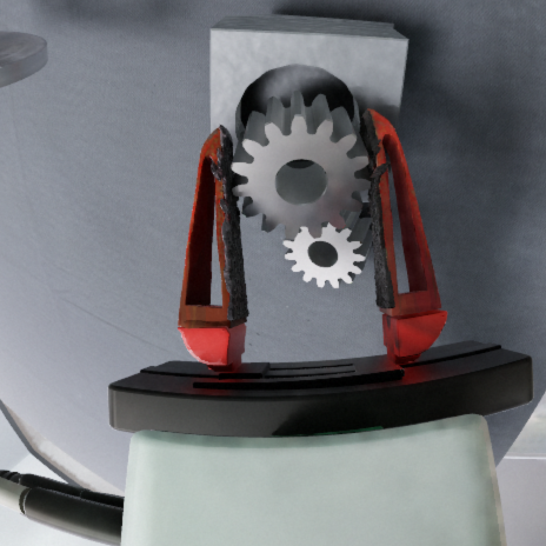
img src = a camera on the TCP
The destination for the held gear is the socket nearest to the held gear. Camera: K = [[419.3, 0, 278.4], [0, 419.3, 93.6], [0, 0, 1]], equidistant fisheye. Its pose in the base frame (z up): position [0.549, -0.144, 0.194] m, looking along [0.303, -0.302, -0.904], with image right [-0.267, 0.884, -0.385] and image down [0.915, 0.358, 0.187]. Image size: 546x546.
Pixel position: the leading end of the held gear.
(299, 148)

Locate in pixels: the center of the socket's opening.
(297, 125)

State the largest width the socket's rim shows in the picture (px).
125 px

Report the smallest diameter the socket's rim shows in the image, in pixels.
116 px

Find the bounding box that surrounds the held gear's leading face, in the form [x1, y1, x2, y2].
[239, 90, 359, 200]

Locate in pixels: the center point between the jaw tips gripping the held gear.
(297, 125)

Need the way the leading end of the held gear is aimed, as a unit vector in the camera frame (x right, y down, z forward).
[0.02, -0.28, 0.96]

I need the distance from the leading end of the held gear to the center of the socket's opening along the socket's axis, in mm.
2 mm

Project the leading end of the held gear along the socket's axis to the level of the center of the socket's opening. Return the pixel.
(299, 146)

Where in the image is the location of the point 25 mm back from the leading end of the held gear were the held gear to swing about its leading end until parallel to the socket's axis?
(300, 184)

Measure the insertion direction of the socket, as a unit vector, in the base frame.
[0.00, -0.37, -0.93]

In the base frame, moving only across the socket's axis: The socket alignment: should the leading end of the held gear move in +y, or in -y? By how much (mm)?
-y, 3 mm

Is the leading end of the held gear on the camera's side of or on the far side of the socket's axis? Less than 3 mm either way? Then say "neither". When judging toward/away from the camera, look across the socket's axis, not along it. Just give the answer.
Far side

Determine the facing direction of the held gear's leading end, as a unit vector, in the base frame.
[0.03, -0.37, -0.93]

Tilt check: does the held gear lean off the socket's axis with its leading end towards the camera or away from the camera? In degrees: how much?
Away, 1 deg
